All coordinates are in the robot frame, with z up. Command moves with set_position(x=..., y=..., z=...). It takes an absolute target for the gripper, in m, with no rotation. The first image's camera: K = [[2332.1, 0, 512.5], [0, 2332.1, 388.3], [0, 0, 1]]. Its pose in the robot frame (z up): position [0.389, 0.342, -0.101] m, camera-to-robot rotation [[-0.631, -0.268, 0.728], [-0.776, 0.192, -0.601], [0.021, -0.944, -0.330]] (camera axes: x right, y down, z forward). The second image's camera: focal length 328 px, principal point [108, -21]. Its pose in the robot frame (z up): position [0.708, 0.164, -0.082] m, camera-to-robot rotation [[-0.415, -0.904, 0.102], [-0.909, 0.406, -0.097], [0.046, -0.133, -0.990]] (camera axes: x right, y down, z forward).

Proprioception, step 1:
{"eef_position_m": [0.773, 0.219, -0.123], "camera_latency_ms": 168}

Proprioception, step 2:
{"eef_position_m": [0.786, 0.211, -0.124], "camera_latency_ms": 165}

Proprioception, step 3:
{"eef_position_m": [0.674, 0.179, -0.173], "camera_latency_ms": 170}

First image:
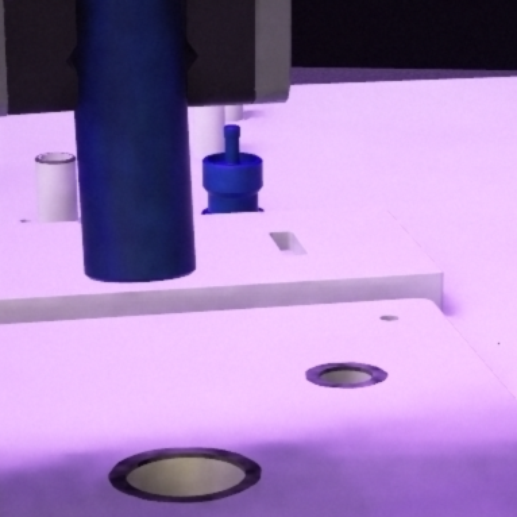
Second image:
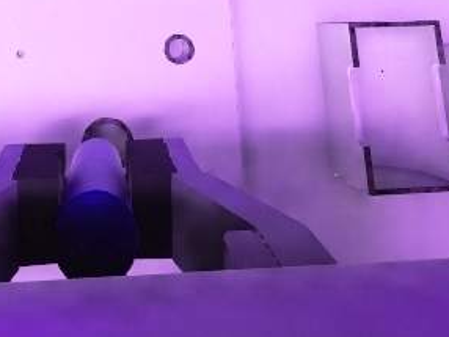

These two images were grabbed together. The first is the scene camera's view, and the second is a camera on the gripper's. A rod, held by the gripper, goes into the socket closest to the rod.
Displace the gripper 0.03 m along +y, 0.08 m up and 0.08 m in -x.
set_position(x=0.594, y=0.209, z=-0.093)

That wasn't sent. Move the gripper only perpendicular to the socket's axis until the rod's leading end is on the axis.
set_position(x=0.668, y=0.176, z=-0.173)

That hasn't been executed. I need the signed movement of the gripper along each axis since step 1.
[-0.099, -0.040, -0.050]
